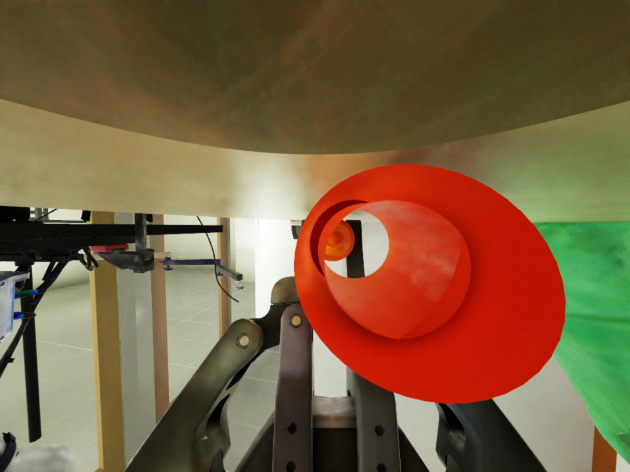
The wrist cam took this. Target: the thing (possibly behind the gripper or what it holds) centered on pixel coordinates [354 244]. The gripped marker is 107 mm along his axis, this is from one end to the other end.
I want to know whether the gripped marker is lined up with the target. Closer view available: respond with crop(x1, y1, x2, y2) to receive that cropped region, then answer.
crop(280, 140, 450, 310)
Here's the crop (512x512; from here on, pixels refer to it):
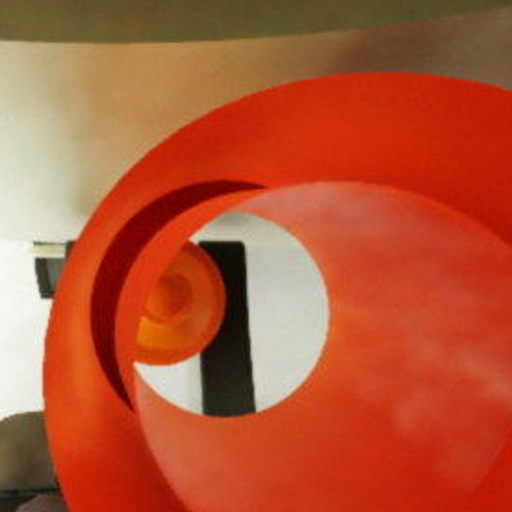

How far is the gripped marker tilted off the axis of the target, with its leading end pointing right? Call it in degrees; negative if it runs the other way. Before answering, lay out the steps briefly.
Leading end at (167, 296)
50 mm back along its center line: (149, 302)
If it were straight, that would be at (153, 281)
The difference has a component of 3.9 px left
At about 5.69 px/mm, that's 3.9 / 5.69 = 0.7 mm
Its back end leans asin(0.7 / 50) = 1° that way, so its leading end points right
Answer: 1

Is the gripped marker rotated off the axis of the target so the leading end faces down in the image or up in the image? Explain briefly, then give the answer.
Leading end at (167, 296)
50 mm back along its center line: (149, 302)
If it were straight, that would be at (153, 281)
The difference has a component of 20.5 px down in the image
At about 5.67 px/mm, that's 20.5 / 5.67 = 3.6 mm
Its back end leans asin(3.6 / 50) = 4° that way, so its leading end points up in the image
Answer: Up

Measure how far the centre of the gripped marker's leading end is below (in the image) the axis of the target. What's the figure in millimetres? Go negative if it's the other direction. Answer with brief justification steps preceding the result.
Leading end at (167, 296), target at (223, 314)
Gap along the axis ≈ 25.0 mm
Pushed straight in, it lands at (187, 317)
Its miss has a component of 2.4 px down in the image
Scale that way ≈ 16.79 px/mm
Offset = 2.4 / 16.79 = 0.1 mm
Answer: 0.1

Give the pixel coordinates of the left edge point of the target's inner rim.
(120, 314)

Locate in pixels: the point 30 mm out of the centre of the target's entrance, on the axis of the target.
(184, 292)

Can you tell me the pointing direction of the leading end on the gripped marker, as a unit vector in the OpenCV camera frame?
[-0.03, -0.03, -1.00]
